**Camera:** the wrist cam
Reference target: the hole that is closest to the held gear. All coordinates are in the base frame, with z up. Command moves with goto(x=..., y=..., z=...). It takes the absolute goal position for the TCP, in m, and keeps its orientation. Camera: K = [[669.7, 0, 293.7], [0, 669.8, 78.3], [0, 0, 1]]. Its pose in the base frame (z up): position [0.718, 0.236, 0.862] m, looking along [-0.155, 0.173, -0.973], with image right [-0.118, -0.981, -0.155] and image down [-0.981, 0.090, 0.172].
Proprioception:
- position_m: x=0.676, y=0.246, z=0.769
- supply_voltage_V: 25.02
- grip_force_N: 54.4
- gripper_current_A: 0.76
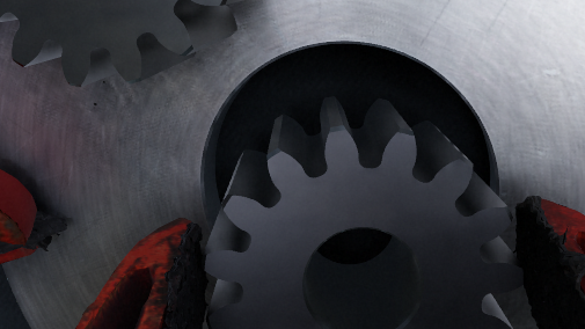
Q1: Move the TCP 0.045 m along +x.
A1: goto(x=0.721, y=0.246, z=0.769)
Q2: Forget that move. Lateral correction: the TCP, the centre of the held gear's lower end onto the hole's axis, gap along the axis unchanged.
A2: goto(x=0.680, y=0.247, z=0.769)
